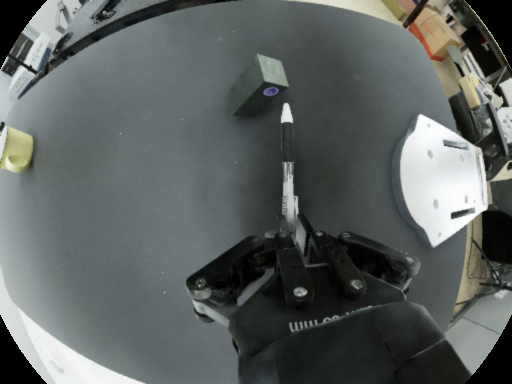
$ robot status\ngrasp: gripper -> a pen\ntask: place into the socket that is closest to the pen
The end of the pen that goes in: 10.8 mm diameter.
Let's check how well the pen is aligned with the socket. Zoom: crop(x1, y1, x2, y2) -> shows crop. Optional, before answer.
crop(220, 60, 320, 160)
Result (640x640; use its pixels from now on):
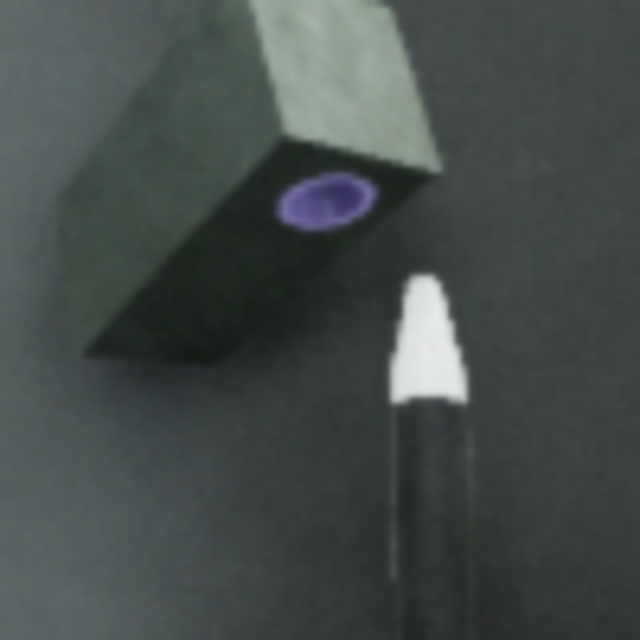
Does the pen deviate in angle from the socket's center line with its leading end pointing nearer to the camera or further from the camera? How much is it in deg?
nearer, 7 deg
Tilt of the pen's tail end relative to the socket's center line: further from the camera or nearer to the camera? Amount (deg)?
further, 7 deg
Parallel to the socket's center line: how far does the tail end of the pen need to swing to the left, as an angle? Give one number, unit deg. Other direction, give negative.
-11
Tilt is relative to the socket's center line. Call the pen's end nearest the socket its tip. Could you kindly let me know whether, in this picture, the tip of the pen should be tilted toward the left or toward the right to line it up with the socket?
The tip should be tilted toward the left.
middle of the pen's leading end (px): (423, 280)
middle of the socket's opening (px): (326, 202)
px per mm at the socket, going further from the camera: 3.5
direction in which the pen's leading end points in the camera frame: [-0.01, -1.00, -0.09]
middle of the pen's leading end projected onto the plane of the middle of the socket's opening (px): (395, 179)
